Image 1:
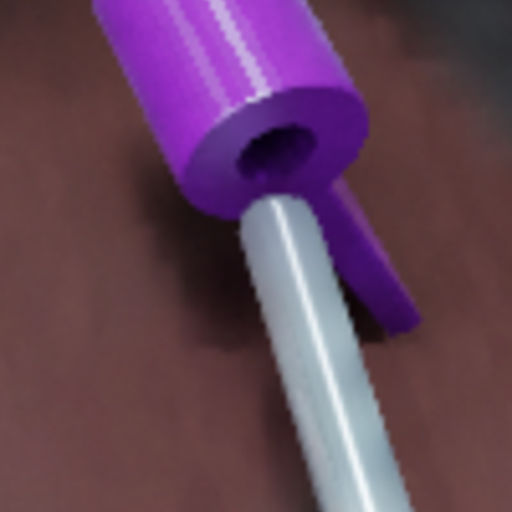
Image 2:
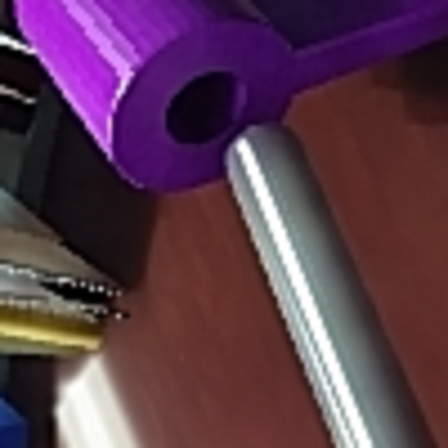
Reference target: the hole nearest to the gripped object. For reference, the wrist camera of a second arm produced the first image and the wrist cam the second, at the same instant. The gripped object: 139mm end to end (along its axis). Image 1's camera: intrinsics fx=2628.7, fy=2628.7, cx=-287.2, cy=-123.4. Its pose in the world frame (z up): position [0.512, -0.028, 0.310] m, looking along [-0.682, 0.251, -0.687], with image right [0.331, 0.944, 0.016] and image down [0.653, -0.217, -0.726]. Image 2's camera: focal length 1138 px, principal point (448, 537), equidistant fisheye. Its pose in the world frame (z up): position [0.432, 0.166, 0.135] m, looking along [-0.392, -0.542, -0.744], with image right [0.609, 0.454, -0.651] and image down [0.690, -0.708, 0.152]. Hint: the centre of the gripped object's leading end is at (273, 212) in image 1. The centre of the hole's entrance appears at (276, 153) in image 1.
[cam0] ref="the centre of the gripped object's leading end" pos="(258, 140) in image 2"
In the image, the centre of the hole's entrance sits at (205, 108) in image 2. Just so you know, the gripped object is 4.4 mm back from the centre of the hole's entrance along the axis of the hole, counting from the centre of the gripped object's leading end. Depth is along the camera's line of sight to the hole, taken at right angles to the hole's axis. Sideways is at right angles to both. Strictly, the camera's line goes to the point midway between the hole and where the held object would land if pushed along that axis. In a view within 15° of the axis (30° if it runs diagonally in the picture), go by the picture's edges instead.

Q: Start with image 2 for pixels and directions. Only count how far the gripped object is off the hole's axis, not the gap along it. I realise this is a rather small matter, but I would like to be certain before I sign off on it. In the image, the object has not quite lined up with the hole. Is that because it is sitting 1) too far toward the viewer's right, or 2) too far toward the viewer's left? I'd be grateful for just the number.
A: 1
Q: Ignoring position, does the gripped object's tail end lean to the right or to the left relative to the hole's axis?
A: Left
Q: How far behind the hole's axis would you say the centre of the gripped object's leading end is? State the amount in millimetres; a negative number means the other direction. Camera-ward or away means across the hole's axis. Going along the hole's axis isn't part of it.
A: 6.1
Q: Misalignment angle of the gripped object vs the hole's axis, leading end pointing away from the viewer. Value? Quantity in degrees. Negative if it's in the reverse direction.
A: -0.8
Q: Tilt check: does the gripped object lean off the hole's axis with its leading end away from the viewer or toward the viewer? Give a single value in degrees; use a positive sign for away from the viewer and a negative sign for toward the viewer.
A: -0.8
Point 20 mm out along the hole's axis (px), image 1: (339, 272)
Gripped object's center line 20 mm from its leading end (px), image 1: (308, 324)
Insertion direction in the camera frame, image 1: [-0.25, -0.67, 0.70]
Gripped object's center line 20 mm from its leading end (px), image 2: (309, 261)
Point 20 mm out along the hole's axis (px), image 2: (285, 204)
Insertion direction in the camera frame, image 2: [-0.57, -0.75, 0.34]
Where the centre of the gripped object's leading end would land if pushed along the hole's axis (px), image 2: (242, 121)
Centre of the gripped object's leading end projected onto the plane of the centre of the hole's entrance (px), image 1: (260, 187)
